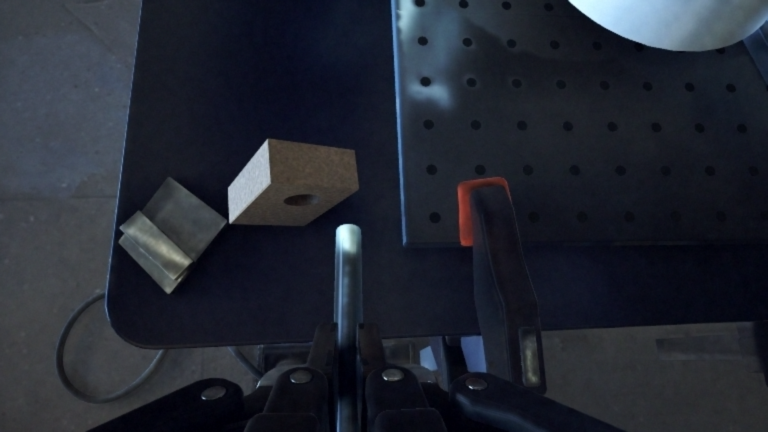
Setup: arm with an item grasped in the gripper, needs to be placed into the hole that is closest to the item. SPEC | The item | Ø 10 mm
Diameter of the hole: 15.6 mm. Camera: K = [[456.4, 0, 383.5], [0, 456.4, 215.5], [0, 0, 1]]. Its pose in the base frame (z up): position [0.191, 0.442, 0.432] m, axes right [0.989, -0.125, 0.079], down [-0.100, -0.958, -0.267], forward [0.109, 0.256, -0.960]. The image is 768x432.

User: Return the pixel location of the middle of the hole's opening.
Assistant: [302, 200]
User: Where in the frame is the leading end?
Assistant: [348, 230]
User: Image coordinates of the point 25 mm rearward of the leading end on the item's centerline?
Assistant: [348, 286]
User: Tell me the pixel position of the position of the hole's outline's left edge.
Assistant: [283, 202]
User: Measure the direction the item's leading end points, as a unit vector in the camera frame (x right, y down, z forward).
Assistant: [-0.04, -0.80, 0.59]
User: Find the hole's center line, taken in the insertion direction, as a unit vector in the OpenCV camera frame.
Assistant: [-0.13, -0.96, 0.26]
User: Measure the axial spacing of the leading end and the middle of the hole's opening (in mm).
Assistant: 17
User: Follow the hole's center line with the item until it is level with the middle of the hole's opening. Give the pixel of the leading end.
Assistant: [344, 190]
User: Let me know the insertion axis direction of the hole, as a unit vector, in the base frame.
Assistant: [0.00, 1.00, 0.00]
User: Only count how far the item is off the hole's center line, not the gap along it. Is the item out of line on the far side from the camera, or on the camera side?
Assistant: On the camera side, 8 mm.
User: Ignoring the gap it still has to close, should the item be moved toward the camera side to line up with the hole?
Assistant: No
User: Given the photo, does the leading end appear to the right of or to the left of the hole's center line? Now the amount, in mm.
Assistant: 18 mm right
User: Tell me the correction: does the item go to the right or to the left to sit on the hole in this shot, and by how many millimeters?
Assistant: To the left, 18 millimeters
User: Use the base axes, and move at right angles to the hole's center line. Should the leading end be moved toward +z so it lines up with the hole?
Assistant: no
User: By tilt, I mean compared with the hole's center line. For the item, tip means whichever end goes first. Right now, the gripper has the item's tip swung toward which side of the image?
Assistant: Right
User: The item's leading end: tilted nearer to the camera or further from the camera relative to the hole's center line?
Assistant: further
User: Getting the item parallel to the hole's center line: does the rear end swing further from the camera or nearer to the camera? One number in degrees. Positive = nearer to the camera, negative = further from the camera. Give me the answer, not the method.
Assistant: -21.1
